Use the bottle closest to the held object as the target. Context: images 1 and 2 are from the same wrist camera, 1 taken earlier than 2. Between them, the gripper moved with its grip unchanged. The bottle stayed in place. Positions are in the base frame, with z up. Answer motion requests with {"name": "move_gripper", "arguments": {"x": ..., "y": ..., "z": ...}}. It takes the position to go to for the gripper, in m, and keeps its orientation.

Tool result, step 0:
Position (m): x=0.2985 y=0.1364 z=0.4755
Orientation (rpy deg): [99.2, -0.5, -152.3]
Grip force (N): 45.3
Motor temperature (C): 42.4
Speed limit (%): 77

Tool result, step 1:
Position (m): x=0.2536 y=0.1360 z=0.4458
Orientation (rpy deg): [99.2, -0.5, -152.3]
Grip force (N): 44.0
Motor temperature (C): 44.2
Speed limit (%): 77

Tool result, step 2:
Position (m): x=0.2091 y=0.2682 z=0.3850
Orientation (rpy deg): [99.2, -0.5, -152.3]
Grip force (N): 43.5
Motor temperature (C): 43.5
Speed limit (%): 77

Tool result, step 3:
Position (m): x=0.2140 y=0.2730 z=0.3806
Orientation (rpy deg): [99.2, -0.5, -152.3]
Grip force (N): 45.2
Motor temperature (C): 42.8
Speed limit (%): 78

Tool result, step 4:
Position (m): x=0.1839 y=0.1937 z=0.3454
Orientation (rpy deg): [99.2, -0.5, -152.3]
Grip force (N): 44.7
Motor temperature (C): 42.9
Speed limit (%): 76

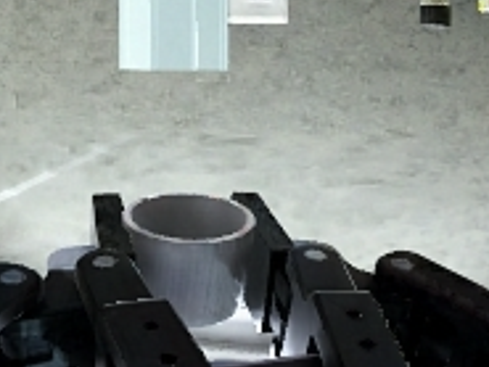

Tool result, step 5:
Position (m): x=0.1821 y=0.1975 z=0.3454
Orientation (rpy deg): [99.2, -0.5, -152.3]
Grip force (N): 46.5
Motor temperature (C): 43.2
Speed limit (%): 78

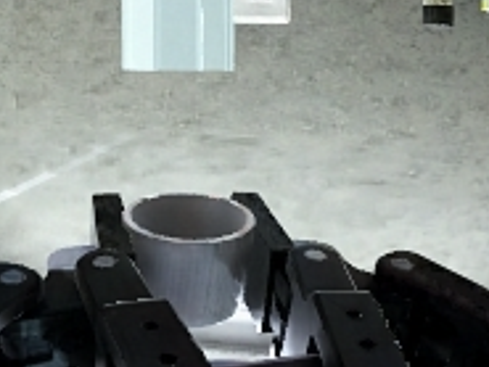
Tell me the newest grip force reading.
46.5 N

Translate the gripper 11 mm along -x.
{"name": "move_gripper", "arguments": {"x": 0.1711, "y": 0.1975, "z": 0.3454}}
